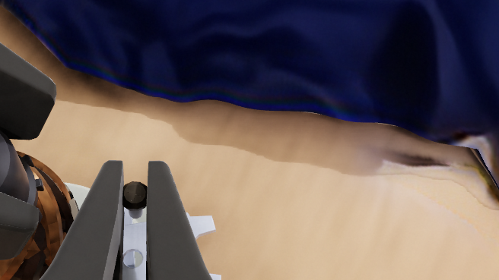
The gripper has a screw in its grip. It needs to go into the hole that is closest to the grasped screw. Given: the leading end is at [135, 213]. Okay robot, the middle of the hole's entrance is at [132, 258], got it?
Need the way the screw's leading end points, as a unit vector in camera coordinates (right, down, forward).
[0.06, 0.38, 0.92]
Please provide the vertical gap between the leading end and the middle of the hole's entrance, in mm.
12.8 mm
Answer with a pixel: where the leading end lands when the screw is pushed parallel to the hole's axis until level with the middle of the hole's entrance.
[140, 238]
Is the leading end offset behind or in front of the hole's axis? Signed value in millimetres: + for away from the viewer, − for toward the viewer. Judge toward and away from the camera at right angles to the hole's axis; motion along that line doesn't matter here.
+4.1
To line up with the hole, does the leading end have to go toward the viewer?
Yes
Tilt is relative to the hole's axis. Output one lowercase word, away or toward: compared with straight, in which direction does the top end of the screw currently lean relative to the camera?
toward
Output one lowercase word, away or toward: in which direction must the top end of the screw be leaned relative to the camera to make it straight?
away
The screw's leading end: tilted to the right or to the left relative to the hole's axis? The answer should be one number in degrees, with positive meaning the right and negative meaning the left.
-3
